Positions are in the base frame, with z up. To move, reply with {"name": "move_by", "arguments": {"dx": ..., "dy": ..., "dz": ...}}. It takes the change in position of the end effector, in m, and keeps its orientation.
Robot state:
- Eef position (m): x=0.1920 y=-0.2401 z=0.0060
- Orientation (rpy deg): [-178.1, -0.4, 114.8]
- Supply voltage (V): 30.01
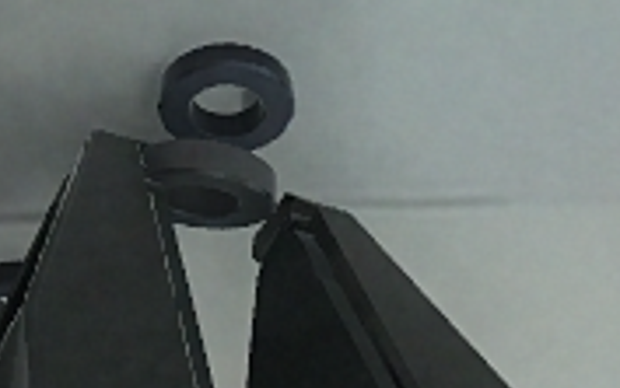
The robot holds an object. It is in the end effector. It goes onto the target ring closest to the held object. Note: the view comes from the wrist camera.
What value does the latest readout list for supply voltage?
30.01 V

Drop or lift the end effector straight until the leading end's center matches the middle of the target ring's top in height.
{"name": "move_by", "arguments": {"dx": 0.0000, "dy": 0.0000, "dz": -0.0046}}

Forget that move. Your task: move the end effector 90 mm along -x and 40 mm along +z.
{"name": "move_by", "arguments": {"dx": -0.0900, "dy": 0.0000, "dz": 0.0400}}
